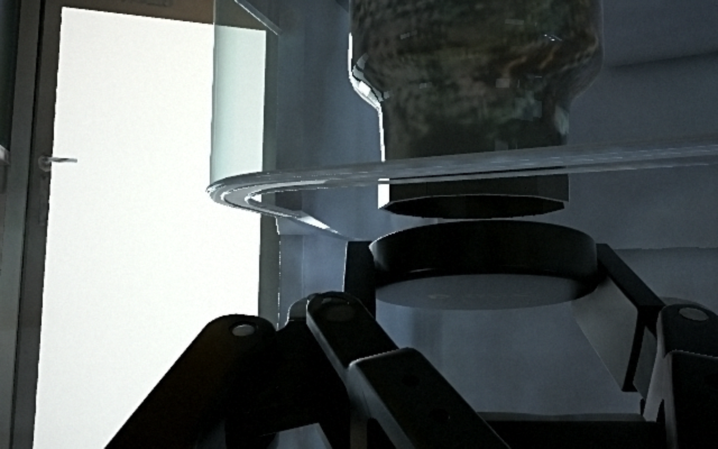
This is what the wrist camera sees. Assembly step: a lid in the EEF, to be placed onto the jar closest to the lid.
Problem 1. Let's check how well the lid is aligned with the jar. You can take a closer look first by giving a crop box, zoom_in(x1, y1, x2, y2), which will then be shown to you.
zoom_in(290, 29, 710, 449)
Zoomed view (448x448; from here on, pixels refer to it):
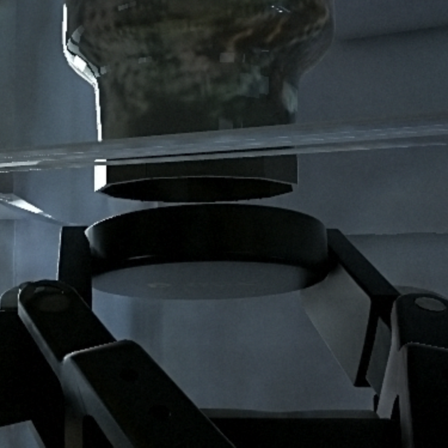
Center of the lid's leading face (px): [199, 236]
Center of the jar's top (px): [195, 192]
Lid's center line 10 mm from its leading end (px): [201, 275]
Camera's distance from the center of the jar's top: 17.3 cm
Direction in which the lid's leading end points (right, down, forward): [0.01, -0.96, 0.28]
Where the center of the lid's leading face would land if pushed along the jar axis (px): [200, 189]
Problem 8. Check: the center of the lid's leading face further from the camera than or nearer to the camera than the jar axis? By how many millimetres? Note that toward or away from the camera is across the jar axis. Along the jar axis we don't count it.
Hard to tell from this view: probably between 9.0 mm nearer and 1.0 mm further. I'd look again from closer, or from another side.
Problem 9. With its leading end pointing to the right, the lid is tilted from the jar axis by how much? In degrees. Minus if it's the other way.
-2
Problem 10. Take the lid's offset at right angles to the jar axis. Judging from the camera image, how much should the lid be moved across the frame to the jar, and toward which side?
1.2 mm toward the left
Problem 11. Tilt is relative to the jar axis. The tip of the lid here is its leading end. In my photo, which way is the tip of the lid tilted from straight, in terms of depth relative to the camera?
Away from the camera
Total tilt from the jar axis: 10 degrees
